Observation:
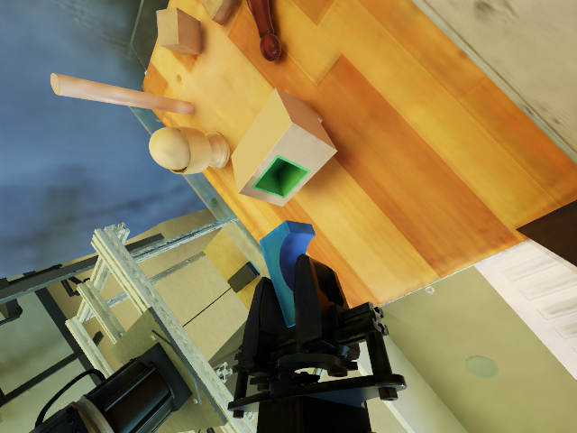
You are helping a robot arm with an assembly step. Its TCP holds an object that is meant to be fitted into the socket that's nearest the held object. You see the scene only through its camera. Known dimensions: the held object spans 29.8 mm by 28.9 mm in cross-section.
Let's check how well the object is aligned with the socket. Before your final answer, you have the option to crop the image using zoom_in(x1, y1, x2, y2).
zoom_in(200, 90, 370, 260)
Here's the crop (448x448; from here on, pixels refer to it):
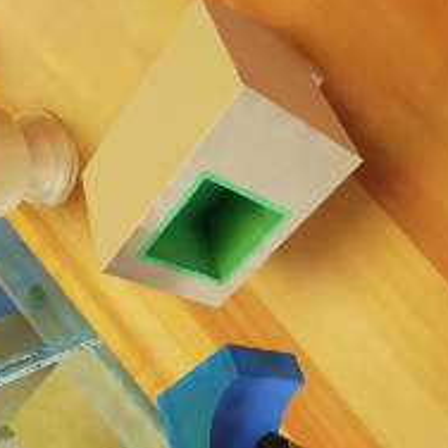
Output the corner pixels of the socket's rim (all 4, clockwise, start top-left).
[205, 177], [284, 215], [222, 281], [143, 254]
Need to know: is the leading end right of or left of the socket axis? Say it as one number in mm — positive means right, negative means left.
-9.3
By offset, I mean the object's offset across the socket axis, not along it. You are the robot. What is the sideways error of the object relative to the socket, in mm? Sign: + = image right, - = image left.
-9.3 mm
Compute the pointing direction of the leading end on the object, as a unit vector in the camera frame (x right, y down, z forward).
[-0.33, -0.84, 0.43]
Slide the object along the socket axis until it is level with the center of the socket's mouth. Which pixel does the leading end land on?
[196, 277]
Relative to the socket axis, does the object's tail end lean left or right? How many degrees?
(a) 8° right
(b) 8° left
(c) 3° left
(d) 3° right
d
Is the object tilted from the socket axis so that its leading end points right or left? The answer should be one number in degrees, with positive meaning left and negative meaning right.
3
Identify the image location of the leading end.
[225, 374]
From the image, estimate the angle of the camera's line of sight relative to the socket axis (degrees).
46°
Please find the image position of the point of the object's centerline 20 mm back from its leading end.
[249, 440]
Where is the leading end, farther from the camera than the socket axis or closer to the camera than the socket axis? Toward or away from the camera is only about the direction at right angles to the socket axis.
Farther
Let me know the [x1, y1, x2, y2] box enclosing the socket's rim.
[143, 177, 284, 281]
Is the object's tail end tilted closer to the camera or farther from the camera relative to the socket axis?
Farther
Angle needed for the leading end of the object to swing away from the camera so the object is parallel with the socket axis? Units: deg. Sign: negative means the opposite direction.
9
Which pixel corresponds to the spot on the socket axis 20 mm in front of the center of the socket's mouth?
[232, 285]
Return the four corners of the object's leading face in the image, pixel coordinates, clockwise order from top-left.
[153, 397], [226, 341], [295, 352], [225, 401]
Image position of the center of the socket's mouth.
[214, 234]
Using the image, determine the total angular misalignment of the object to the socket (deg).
9°
